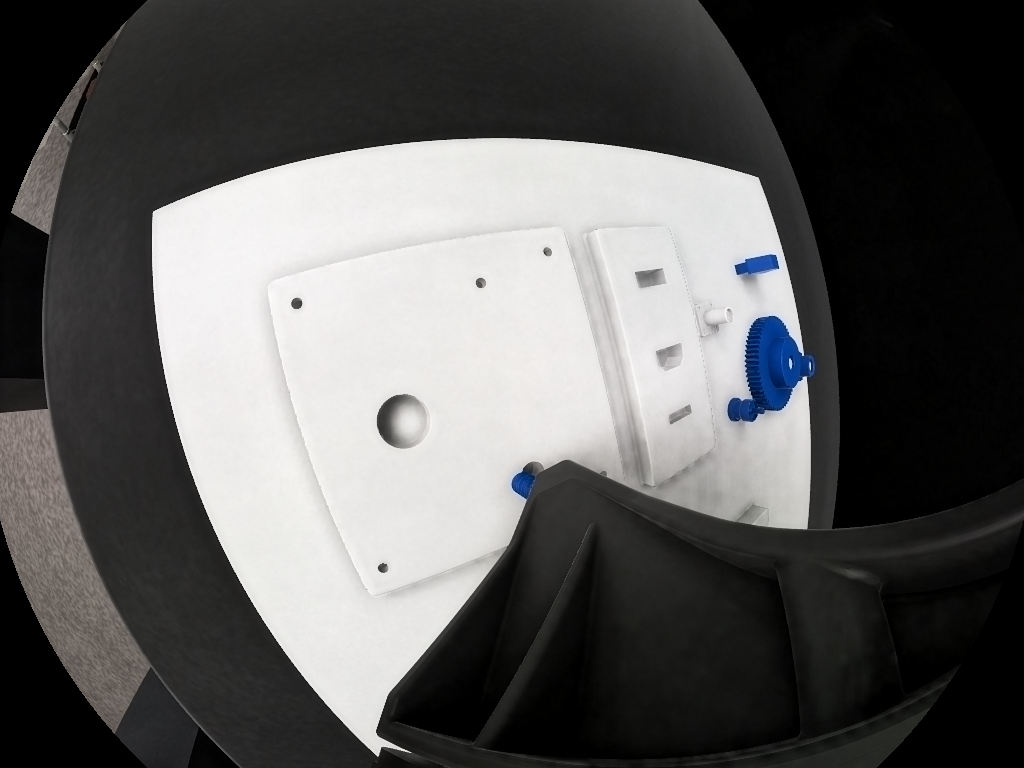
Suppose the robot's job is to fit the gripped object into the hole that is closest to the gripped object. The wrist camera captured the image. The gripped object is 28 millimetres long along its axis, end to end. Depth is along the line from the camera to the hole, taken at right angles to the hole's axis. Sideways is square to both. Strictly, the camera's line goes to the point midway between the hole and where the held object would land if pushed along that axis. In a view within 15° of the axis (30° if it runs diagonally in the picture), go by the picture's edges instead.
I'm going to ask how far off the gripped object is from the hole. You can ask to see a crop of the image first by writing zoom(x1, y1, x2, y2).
zoom(460, 440, 560, 540)
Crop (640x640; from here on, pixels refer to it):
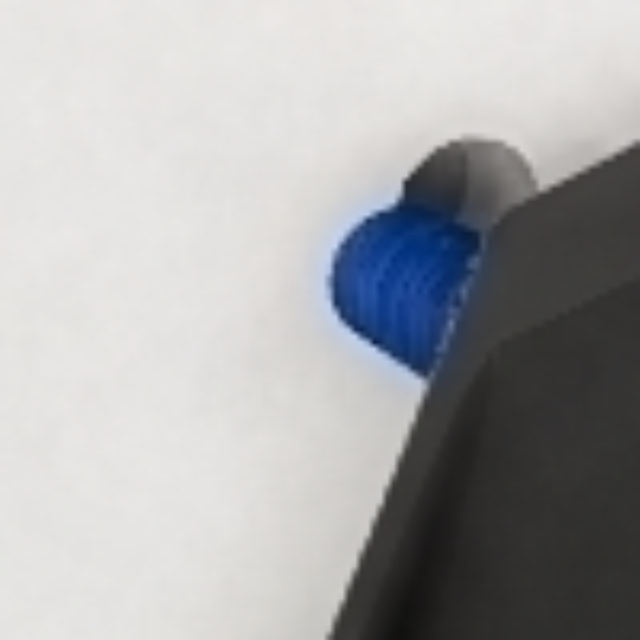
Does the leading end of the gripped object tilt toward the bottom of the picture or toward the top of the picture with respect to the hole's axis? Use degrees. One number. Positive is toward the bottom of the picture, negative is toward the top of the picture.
-1
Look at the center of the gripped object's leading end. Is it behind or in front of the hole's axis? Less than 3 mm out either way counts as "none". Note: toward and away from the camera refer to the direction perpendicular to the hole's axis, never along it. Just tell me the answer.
In front
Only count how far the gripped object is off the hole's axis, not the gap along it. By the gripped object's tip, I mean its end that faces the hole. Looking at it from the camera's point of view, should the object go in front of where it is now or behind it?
behind
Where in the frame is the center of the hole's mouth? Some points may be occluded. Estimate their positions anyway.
(470, 215)
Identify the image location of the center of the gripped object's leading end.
(395, 271)
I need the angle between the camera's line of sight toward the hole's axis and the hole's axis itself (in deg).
29
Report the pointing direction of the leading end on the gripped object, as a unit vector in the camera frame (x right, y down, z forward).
[-0.39, -0.01, 0.92]
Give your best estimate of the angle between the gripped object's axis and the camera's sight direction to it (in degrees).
29
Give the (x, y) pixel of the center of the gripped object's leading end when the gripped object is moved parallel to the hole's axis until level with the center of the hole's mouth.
(377, 260)
